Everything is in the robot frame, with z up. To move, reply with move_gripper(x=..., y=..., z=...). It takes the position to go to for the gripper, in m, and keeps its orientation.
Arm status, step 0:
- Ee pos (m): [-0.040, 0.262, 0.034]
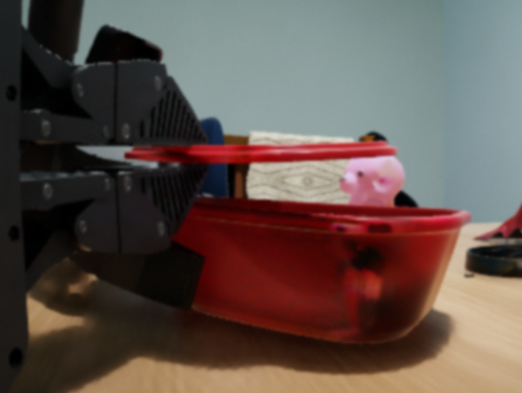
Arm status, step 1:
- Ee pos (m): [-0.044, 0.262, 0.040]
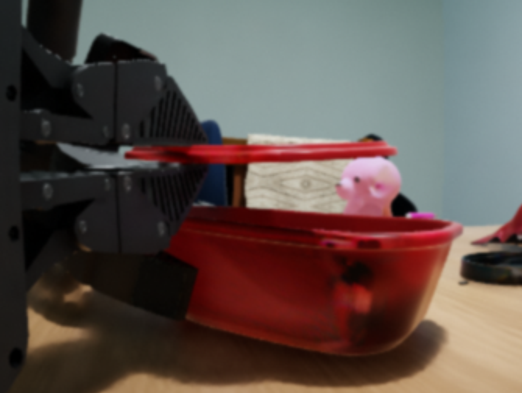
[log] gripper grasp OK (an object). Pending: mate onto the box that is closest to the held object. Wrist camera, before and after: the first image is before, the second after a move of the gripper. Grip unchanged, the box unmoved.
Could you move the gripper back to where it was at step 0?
move_gripper(x=-0.040, y=0.262, z=0.034)
